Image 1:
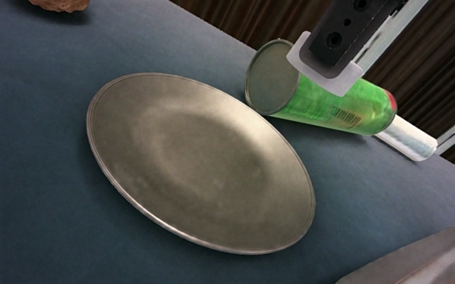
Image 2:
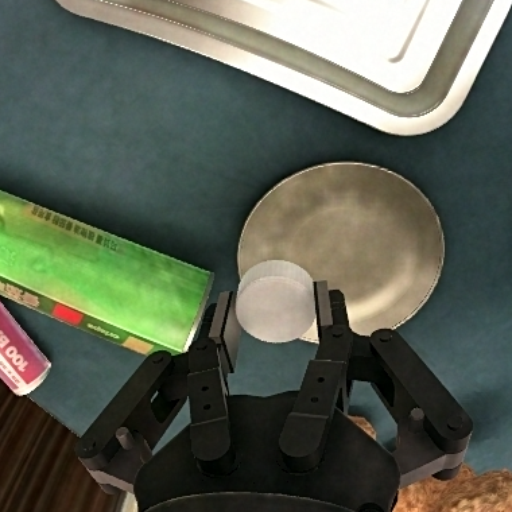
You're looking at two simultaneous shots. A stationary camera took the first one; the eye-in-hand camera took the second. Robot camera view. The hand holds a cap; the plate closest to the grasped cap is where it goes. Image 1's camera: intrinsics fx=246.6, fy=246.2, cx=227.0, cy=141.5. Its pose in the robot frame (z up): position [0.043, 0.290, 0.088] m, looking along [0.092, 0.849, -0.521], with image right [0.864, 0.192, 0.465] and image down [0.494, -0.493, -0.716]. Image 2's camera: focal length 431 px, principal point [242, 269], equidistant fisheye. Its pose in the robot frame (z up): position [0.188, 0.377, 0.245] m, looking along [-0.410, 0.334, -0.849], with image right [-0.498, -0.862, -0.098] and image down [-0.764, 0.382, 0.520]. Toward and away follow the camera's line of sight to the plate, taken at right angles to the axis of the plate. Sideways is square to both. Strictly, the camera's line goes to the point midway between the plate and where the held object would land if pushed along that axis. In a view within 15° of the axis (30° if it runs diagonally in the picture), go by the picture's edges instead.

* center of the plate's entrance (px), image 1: [218, 138]
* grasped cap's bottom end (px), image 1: [314, 75]
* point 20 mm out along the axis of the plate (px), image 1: [235, 111]
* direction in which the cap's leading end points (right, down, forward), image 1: [-0.48, 0.71, 0.52]
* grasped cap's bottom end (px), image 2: [277, 293]
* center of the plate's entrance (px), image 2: [342, 264]
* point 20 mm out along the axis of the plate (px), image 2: [346, 282]
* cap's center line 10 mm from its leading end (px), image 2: [276, 304]
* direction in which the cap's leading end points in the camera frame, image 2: [0.11, -0.50, 0.86]
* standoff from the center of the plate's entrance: 51.4 mm
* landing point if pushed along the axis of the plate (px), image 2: [279, 245]
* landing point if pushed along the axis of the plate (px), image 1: [265, 139]
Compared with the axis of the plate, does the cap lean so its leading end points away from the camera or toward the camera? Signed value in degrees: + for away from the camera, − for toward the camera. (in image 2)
1
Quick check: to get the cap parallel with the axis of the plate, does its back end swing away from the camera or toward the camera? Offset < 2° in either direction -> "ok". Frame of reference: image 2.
ok
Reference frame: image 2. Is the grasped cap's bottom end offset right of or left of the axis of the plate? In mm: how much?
left, 38.2 mm
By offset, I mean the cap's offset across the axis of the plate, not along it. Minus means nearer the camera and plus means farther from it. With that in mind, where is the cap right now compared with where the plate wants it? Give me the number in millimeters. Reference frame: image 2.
-17.1 mm
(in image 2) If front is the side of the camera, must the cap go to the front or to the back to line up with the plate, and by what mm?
To the back, 17.1 mm.
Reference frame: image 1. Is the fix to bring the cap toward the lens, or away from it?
Toward the lens, 34.0 mm.
